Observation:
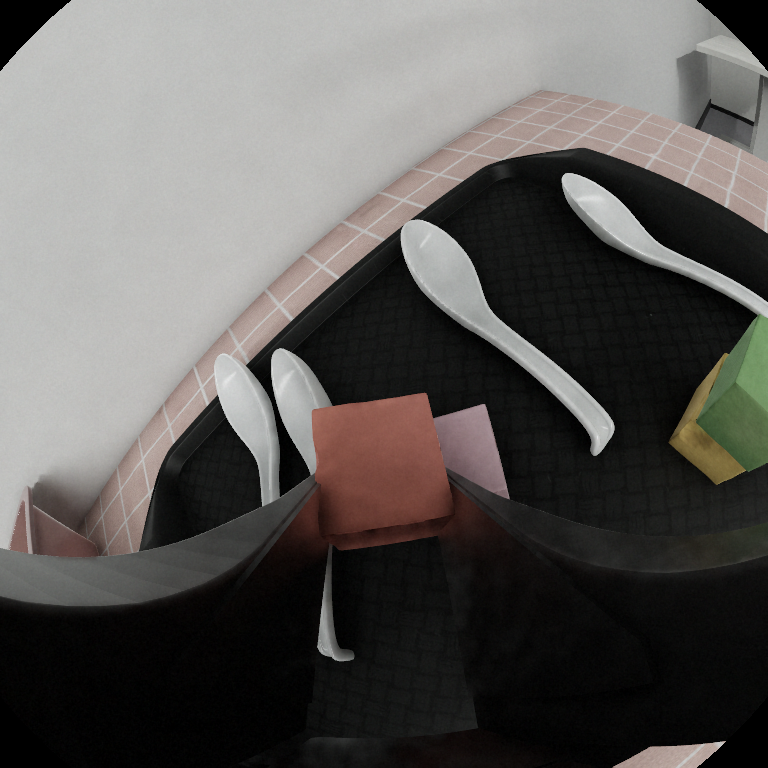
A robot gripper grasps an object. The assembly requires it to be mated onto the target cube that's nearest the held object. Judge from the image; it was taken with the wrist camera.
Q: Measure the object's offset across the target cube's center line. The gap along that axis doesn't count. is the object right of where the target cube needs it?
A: no
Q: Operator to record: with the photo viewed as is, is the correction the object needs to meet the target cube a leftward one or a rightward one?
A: Rightward
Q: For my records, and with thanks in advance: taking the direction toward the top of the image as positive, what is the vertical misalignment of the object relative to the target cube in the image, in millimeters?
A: -12.5 mm
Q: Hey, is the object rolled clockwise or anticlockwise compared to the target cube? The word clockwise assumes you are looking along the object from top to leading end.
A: Anticlockwise
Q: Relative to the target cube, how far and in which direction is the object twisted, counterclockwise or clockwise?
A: It's twisted 2° counterclockwise.
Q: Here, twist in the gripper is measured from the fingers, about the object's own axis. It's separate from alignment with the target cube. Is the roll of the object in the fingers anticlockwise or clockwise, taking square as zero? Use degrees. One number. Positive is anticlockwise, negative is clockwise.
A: 7
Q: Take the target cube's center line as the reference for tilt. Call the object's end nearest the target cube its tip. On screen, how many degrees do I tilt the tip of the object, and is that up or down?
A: 5°, up
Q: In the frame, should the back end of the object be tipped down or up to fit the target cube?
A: down
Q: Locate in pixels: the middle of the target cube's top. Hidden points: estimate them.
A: [449, 456]
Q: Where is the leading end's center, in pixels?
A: [381, 492]
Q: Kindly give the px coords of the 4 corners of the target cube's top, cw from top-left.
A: [397, 426], [484, 401], [507, 490], [410, 513]
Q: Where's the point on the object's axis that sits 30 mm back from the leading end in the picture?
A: [377, 460]
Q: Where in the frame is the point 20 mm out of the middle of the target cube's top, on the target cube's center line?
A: [436, 440]
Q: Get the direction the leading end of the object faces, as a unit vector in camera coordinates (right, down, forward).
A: [0.03, 0.56, 0.83]
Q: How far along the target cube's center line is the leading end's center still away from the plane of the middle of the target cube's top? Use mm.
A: 8.8 mm
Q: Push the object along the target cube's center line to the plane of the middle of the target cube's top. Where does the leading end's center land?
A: [391, 496]
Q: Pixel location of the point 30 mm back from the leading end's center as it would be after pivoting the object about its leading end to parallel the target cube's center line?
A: [339, 472]
